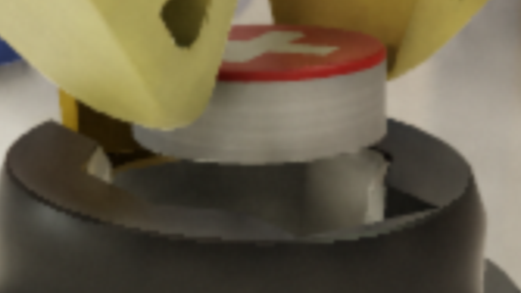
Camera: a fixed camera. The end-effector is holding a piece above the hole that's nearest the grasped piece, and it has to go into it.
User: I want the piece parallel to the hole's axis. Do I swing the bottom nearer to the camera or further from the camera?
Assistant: Further
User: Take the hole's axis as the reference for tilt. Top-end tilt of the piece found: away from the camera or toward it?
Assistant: The top end is tilted 5.5° away from the camera.
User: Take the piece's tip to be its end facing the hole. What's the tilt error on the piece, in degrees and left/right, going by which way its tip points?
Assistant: 3.2° right
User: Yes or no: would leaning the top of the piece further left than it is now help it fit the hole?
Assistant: no
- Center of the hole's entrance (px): (251, 167)
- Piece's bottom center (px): (259, 136)
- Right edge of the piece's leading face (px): (386, 134)
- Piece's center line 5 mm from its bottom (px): (258, 80)
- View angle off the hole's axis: 71.6°
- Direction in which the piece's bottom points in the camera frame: [0.03, 0.97, 0.25]
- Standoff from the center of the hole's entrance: 0.30 cm
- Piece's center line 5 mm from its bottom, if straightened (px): (261, 81)
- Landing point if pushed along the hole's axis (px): (257, 168)
